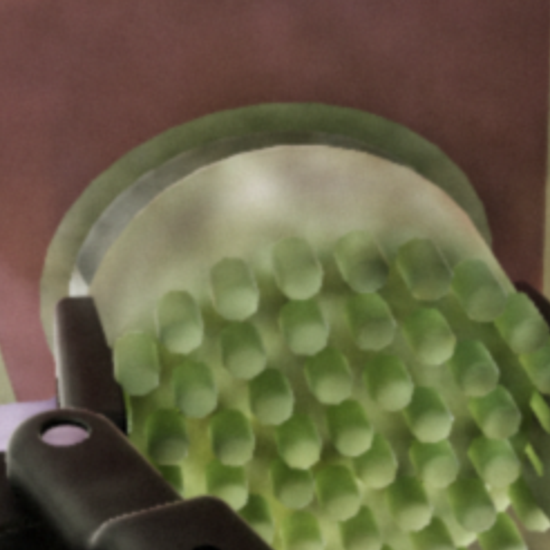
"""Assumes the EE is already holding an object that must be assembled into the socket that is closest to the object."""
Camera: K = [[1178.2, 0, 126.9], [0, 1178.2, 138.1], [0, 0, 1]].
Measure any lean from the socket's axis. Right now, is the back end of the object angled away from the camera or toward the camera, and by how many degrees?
Toward the camera, 7 degrees
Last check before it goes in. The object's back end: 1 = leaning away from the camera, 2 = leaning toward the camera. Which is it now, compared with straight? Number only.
2
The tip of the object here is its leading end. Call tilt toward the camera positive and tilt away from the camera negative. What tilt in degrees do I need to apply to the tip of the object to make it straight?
+7°
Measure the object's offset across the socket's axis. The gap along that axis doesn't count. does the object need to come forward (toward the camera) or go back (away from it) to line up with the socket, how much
back, 4.8 mm
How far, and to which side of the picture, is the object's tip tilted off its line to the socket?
2° to the left
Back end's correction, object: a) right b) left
b
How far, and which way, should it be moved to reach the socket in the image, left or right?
1.7 mm left
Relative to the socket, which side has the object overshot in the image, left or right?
Right
